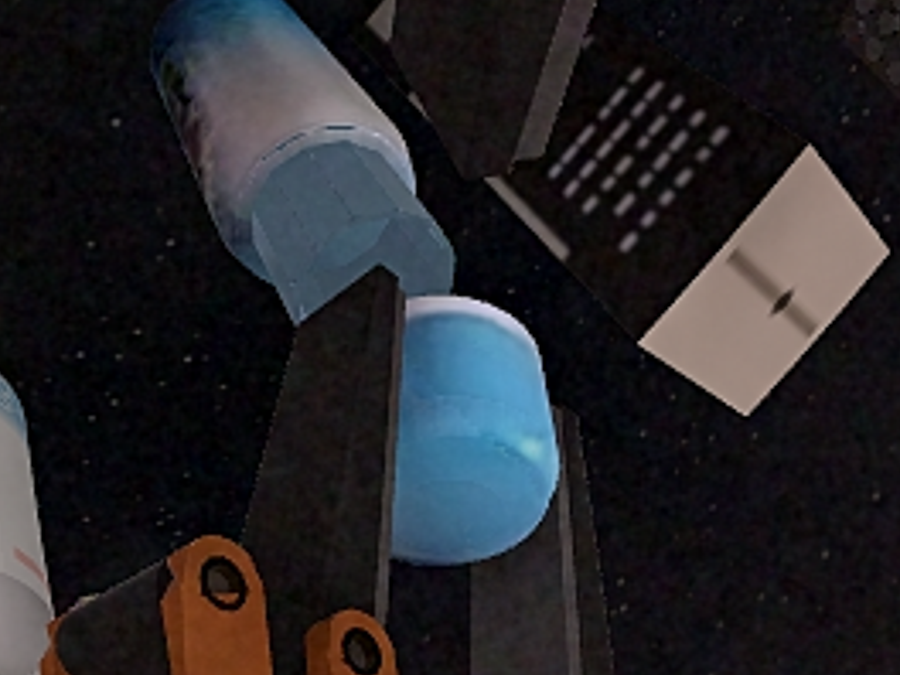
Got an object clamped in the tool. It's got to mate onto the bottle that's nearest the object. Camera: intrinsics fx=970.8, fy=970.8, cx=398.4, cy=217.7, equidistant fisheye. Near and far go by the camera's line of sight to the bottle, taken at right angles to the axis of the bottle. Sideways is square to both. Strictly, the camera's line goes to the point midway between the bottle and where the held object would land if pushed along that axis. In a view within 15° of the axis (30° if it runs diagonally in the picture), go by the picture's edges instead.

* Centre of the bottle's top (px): (375, 287)
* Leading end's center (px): (436, 378)
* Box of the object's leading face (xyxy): [330, 295, 540, 450]
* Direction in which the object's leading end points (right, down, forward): [-0.02, -0.55, 0.83]
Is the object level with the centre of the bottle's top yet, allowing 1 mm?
No
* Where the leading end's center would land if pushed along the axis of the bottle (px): (404, 329)
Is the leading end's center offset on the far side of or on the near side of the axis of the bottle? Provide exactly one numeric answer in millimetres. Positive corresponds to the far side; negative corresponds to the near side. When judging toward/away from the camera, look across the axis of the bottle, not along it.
13.1
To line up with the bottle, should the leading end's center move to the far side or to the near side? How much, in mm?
Near side, 13.1 mm
